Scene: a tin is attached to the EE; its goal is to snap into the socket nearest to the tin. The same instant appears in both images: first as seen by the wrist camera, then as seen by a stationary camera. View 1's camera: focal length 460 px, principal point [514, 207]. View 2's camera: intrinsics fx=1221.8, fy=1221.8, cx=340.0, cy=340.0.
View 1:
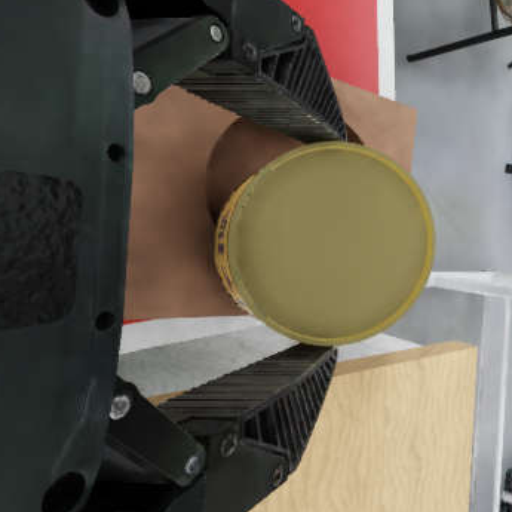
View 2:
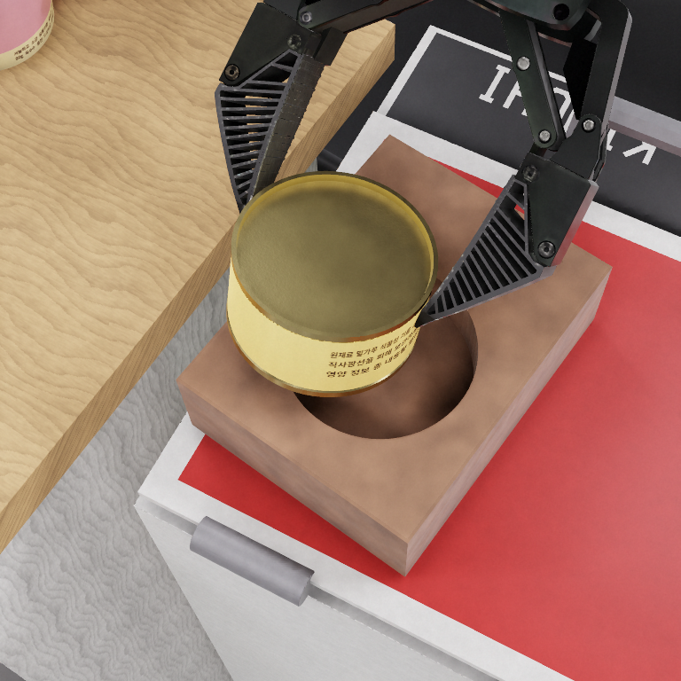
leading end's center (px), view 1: [314, 242]
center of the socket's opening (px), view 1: [303, 188]
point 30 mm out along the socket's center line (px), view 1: [338, 185]
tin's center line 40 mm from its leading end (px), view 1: [346, 241]
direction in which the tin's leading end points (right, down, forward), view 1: [-0.63, 0.07, 0.78]
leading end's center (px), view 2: [323, 313]
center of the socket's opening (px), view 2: [379, 347]
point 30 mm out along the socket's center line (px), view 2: [380, 312]
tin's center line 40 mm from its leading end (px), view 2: [335, 250]
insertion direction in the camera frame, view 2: [0.03, 0.43, 0.90]
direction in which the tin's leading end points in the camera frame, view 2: [-0.12, 0.55, 0.83]
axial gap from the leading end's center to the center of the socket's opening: 8.2 mm
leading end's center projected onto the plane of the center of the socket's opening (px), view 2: [324, 323]
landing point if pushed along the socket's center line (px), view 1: [305, 242]
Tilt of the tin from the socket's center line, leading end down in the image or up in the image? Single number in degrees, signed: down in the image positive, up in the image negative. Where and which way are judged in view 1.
3.4
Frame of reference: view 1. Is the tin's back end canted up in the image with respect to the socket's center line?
yes
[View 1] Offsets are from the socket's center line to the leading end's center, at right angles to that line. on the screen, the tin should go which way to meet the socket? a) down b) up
b
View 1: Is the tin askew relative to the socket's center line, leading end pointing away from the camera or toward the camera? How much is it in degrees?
away, 10.9 degrees
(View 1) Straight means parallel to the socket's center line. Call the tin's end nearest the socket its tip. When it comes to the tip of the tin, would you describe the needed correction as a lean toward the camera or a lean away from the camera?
Toward
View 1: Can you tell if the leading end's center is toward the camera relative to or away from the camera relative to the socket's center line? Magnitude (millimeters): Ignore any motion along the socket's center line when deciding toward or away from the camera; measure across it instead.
away, 1.7 mm
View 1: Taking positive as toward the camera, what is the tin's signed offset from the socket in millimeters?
-1.7 mm
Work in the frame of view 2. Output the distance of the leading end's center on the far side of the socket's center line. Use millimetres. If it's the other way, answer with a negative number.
11.3
